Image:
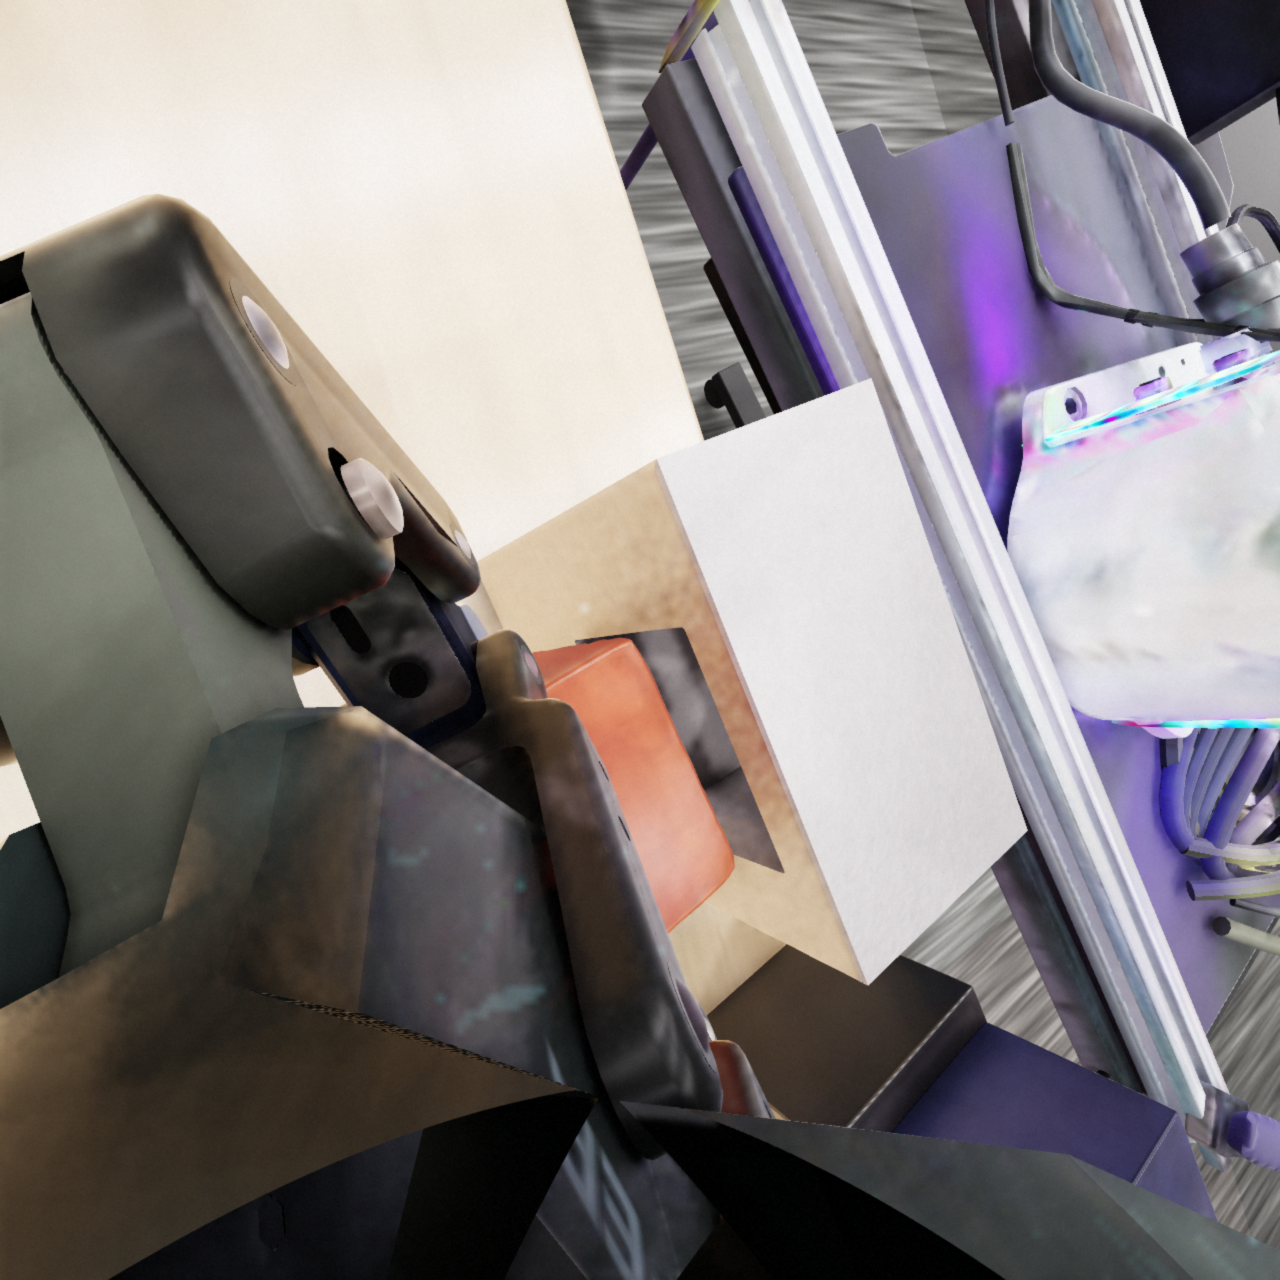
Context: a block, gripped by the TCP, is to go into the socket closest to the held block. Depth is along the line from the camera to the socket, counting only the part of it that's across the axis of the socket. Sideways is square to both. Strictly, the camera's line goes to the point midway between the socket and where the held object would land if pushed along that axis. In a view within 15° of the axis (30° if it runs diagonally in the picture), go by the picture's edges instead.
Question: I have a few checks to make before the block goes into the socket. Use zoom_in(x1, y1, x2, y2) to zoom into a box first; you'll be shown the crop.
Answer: zoom_in(480, 520, 960, 1000)
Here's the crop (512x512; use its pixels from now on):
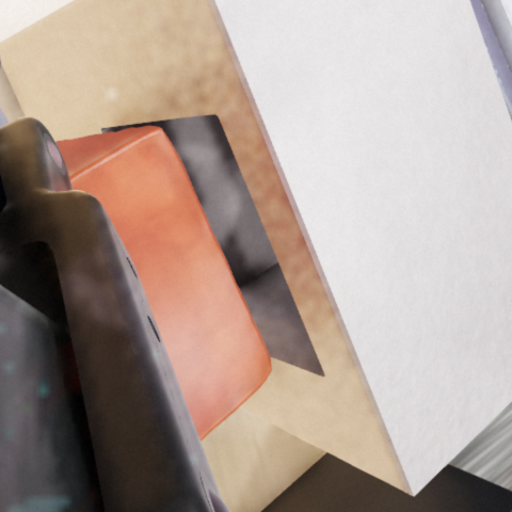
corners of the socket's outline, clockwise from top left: (100, 128), (217, 113), (326, 377), (186, 325)
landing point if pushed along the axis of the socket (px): (188, 221)
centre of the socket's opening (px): (199, 237)
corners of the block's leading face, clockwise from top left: (49, 141), (165, 120), (280, 372), (142, 332)
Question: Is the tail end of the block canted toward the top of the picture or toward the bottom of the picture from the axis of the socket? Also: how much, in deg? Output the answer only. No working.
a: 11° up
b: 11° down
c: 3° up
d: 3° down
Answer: d
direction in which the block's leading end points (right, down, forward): [0.74, -0.43, 0.51]
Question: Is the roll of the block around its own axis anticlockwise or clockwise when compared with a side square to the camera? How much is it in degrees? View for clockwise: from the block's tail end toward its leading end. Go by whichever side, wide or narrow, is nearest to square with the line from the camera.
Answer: clockwise, 19°
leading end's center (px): (152, 243)
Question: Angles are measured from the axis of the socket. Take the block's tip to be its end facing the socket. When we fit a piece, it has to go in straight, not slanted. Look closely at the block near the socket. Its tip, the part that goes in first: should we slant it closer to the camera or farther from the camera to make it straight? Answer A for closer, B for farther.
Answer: A
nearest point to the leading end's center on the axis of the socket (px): (162, 260)
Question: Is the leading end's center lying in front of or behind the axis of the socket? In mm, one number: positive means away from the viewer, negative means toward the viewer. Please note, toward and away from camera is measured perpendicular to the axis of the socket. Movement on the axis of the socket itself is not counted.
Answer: +0.4
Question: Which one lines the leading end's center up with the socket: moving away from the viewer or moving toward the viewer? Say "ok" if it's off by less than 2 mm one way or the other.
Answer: ok
